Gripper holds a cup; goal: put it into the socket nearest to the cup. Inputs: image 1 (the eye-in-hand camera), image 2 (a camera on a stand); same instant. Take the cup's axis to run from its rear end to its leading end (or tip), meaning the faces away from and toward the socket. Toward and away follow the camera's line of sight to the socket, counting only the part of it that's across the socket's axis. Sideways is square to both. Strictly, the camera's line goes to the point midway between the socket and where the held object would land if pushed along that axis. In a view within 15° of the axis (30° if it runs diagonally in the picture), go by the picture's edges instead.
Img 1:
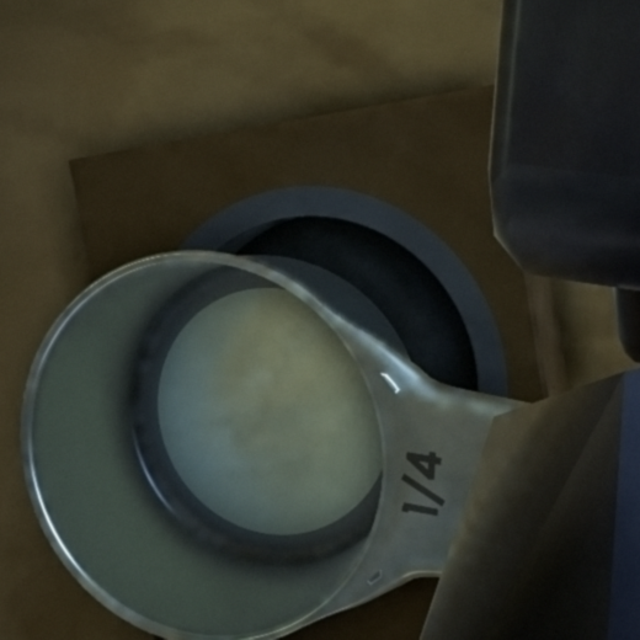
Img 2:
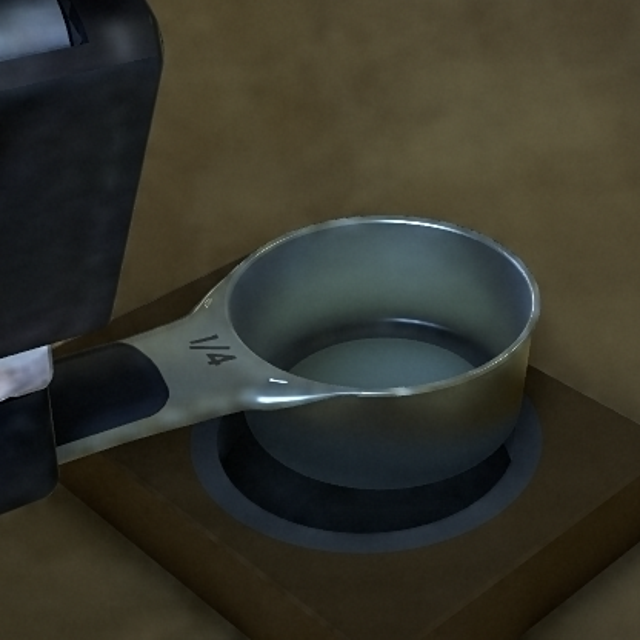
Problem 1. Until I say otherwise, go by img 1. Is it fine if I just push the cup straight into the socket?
No. Shift the cup 0.8 mm toward the top of the picture and 8.9 mm nearer to the camera. Then push it straight in.
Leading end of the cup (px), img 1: [274, 411]
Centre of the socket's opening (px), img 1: [314, 383]
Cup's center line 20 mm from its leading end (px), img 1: [216, 442]
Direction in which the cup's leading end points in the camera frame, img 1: [0.19, -0.08, 0.98]
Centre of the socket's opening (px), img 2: [366, 431]
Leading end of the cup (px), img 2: [382, 404]
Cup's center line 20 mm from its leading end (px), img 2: [380, 319]
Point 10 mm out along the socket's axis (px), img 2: [365, 389]
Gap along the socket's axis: 0.2 mm
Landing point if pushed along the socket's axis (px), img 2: [382, 404]
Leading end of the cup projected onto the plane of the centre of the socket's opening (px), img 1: [274, 411]
